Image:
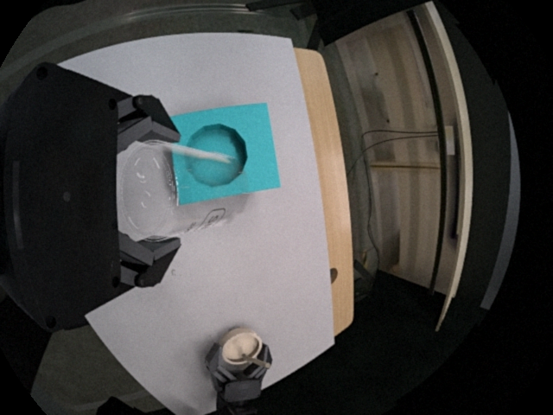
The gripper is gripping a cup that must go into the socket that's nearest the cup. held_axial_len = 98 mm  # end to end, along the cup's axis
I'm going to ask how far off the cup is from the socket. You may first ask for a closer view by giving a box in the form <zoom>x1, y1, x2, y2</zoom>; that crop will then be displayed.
<zoom>80, 70, 330, 320</zoom>
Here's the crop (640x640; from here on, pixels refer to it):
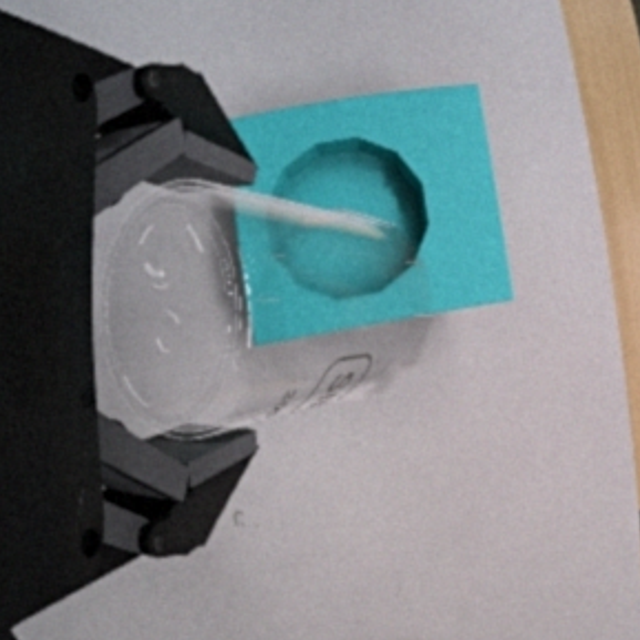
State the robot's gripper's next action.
Swing the cup's rear end 31 degrees right, pivoting on its leading end. Shift the cup 3.7 mm left and 42.1 mm toward the top of the picture. Then guide it straight in.
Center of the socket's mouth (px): (346, 216)
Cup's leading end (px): (350, 306)
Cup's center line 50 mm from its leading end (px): (269, 307)
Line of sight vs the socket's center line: 11 degrees
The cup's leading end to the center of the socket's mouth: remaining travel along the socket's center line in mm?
Hard to tell when looking along the axis: about 19 to 46 mm. A look from the side would help.
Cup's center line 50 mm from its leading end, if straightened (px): (343, 303)
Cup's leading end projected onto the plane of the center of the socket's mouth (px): (352, 307)
